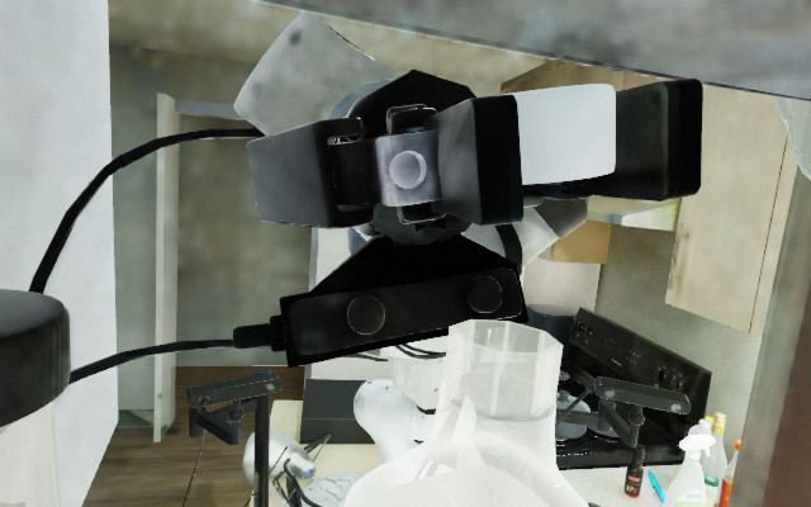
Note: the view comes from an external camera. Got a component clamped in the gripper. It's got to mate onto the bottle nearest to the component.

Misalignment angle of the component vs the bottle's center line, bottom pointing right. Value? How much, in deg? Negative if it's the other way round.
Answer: 9.0
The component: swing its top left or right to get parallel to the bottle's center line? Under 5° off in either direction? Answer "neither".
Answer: right
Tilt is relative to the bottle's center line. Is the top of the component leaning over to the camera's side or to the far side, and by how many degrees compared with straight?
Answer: To the camera's side, 7.9 degrees.
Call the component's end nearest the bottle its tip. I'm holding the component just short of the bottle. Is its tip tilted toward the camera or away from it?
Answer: Away from the camera.
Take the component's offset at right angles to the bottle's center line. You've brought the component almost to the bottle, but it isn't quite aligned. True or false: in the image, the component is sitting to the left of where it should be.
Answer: False
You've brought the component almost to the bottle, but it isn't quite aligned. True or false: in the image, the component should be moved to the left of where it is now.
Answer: True
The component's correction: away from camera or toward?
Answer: Toward the camera.
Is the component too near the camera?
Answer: No
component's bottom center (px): [539, 175]
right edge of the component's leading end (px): [614, 169]
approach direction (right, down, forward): [-0.08, 0.98, 0.15]
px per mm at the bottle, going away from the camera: 1.3
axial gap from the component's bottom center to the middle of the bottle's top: 35.9 mm
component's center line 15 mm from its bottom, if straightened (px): [547, 103]
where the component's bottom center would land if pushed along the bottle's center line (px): [519, 333]
